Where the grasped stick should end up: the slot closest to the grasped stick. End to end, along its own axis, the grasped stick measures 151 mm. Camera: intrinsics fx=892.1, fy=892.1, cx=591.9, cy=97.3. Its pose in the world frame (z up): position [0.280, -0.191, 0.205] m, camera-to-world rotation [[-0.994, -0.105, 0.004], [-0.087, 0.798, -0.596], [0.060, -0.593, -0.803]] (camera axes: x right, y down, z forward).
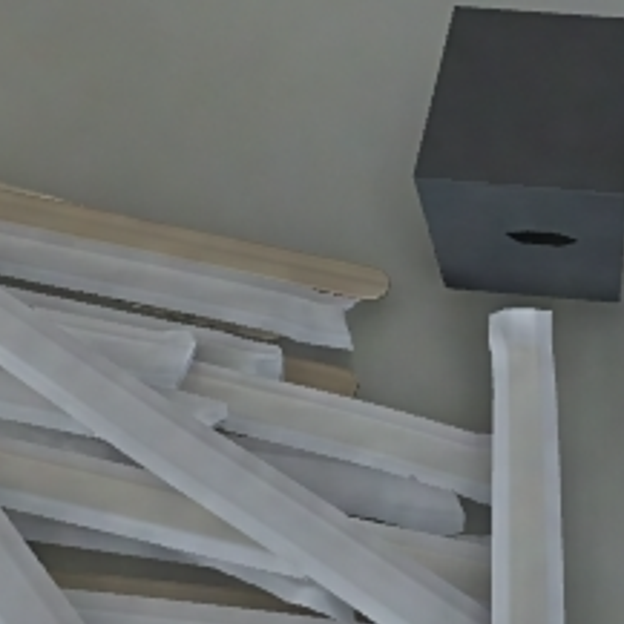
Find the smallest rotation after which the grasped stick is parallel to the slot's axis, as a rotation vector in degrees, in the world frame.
[0, 0, -9]
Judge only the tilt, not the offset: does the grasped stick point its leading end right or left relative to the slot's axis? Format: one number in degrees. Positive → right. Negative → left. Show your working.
Leading end at x=521, y=310
30 mm back along its center line: x=524, y=498
If it were straight, that would be at x=494, y=497
The difference has a component of 29.6 px right
At about 6.64 px/mm, that's 29.6 / 6.64 = 4.5 mm
Its back end leans asin(4.5 / 30) = 9° that way, so its leading end points left
Final answer: -9
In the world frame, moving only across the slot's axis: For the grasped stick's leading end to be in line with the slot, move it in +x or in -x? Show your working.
Move right ≈ 1.7 mm, along [-1.00, 0.00, -0.06]
Move away from the camera ≈ 0.4 mm, along [0.06, 0.00, -1.00]
x: 1.7 × -1.0 + 0.4 × 0.06 = -1.7 mm
Final answer: -x
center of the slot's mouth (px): x=540, y=238
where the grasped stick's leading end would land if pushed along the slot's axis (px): x=531, y=235
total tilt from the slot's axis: 9°
